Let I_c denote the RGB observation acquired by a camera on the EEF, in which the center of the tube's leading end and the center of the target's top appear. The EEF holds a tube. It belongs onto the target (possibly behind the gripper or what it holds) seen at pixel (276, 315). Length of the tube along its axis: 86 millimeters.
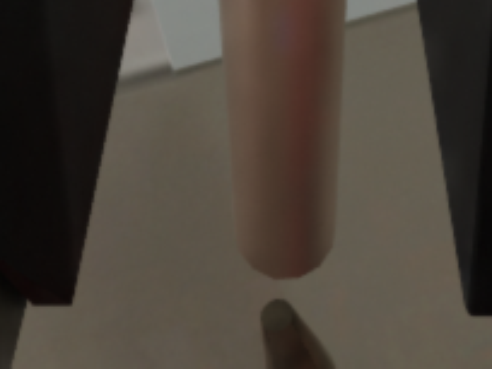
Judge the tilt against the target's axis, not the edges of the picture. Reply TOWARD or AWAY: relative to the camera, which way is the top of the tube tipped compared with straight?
TOWARD

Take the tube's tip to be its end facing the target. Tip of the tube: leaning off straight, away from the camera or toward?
Away

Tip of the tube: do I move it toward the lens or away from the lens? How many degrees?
Toward the lens, 15°

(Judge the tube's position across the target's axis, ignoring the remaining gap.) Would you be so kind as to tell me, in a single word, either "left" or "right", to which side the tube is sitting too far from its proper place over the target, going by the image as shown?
right

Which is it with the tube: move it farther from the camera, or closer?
Move it closer to the camera, 4 mm.

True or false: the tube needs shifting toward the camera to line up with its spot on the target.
True

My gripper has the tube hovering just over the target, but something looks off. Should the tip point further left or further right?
Further right.
